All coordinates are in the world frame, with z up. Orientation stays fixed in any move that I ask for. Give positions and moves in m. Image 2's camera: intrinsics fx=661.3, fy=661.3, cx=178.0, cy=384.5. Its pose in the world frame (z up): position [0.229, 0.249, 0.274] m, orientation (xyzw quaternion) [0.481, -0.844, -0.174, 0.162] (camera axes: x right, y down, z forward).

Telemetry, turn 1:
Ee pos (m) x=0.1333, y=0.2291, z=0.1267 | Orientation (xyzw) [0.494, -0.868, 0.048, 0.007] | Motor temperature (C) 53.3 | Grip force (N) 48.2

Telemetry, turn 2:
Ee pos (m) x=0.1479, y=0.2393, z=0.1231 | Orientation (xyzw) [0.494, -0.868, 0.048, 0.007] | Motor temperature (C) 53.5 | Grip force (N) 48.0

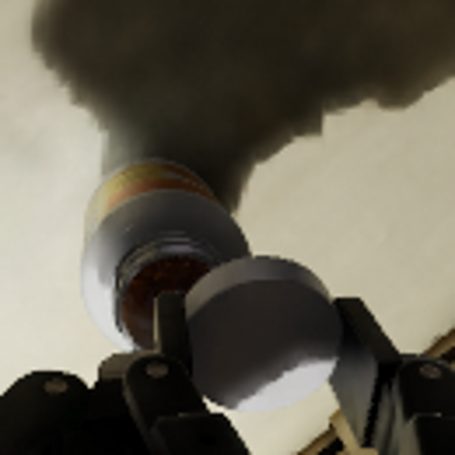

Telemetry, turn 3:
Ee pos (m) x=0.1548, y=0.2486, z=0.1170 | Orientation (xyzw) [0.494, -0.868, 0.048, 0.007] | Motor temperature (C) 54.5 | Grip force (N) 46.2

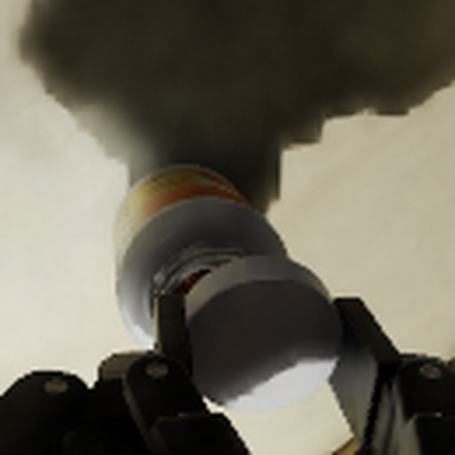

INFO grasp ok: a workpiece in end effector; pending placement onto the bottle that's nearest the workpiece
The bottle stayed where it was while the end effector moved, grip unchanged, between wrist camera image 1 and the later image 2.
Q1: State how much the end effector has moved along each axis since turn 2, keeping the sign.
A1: x=0.0069, y=0.0093, z=-0.0061
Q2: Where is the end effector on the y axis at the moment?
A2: 0.2486
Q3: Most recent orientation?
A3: [0.494, -0.868, 0.048, 0.007]
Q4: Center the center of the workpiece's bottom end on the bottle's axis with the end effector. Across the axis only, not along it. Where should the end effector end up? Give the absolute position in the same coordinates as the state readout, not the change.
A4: x=0.1540, y=0.2565, z=0.1170
